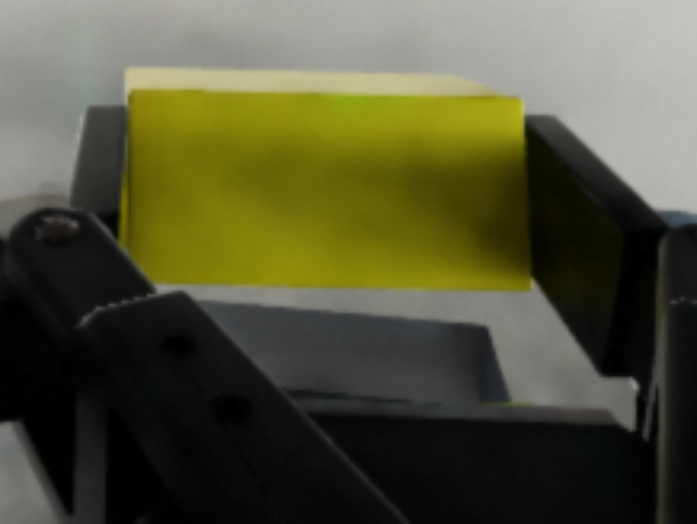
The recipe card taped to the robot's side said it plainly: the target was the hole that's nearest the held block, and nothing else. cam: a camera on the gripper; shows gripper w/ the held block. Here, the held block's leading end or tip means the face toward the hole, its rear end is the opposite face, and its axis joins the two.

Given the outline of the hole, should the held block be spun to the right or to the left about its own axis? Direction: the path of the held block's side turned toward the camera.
left

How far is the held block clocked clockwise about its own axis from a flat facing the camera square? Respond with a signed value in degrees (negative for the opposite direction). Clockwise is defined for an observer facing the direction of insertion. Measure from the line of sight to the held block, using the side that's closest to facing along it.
-11

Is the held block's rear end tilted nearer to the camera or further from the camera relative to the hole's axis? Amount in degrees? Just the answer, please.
further, 17 deg

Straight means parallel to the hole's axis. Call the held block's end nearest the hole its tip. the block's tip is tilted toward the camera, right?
yes

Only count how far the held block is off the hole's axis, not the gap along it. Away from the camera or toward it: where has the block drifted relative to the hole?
Away from it

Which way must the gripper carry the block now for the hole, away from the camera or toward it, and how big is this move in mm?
Toward the camera, 2 mm.
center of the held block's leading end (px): (310, 260)
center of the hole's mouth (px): (310, 366)
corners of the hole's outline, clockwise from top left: (139, 294), (489, 324), (528, 459), (110, 413)
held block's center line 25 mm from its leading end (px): (312, 107)
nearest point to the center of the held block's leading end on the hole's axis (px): (313, 268)
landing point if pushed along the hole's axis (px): (307, 357)
